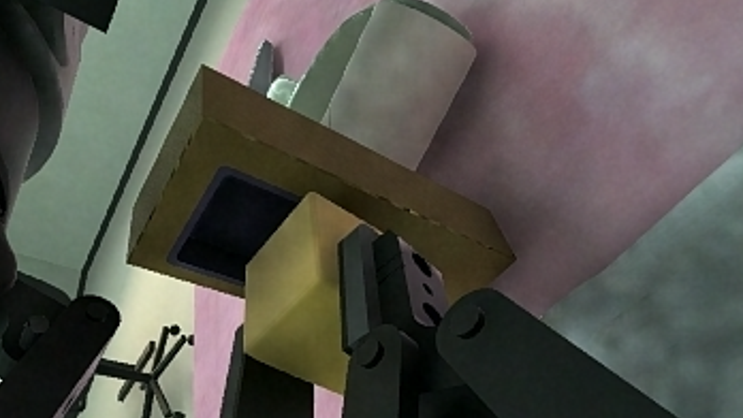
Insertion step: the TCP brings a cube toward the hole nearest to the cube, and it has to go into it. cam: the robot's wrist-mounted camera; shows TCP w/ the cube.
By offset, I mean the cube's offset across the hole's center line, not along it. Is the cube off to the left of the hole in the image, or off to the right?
It's off to the right.
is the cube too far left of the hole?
no
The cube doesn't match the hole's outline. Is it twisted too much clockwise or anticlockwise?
clockwise
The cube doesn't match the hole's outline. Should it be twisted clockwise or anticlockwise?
anticlockwise
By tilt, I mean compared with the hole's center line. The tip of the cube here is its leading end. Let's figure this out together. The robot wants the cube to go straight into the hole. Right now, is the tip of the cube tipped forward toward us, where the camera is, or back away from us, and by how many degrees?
Back away from us, 4 degrees.
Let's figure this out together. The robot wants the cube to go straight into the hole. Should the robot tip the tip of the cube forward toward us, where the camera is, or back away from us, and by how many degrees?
Forward toward us, 4 degrees.
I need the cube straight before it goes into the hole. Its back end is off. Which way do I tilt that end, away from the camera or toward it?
Away from the camera.
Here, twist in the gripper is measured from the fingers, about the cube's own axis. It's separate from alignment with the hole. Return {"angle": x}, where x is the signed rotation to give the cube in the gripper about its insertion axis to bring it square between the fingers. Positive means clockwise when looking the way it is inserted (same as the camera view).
{"angle": 7}
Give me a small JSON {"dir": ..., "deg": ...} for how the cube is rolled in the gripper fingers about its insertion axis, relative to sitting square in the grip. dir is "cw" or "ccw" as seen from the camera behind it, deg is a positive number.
{"dir": "ccw", "deg": 7}
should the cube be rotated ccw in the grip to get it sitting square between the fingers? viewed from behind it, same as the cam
no
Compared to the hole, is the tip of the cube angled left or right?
Right.
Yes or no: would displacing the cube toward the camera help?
Yes
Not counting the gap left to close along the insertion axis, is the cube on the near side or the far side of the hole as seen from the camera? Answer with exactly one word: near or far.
far
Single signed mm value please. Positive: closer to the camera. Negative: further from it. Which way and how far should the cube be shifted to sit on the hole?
4.1
